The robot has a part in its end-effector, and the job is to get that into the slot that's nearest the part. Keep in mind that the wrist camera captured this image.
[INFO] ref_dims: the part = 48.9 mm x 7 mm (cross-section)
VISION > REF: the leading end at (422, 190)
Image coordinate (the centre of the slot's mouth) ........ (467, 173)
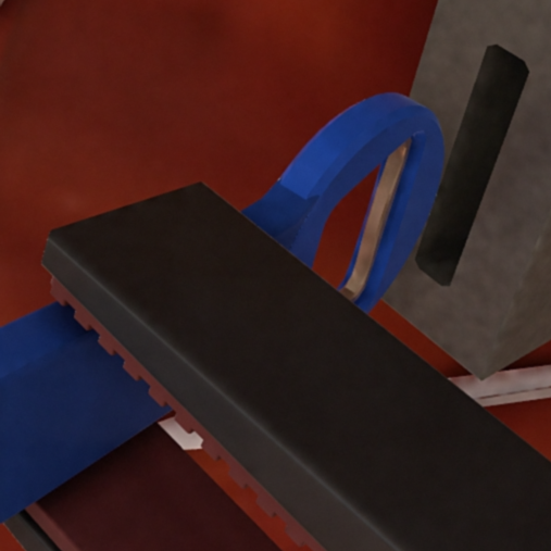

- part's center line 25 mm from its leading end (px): (343, 234)
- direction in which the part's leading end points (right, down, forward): [0.52, -0.34, 0.78]
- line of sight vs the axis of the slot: 40.4 degrees
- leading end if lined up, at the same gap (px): (421, 188)
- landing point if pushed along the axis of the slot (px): (468, 174)
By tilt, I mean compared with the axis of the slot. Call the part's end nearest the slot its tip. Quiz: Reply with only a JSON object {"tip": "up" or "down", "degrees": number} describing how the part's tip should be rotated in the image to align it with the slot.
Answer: {"tip": "down", "degrees": 6.3}
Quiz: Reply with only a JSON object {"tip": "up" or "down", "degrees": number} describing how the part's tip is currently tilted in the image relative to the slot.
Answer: {"tip": "up", "degrees": 6.3}
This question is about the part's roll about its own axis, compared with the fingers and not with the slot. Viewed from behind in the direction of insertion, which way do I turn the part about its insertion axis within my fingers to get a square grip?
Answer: Clockwise
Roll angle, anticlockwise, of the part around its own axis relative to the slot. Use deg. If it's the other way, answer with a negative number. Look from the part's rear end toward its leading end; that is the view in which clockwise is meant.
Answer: 0.2
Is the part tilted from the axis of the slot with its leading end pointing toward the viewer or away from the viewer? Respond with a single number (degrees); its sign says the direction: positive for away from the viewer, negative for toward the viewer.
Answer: 7.2
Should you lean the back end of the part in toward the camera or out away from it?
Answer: away
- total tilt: 9.6 degrees
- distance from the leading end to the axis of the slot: 0 mm
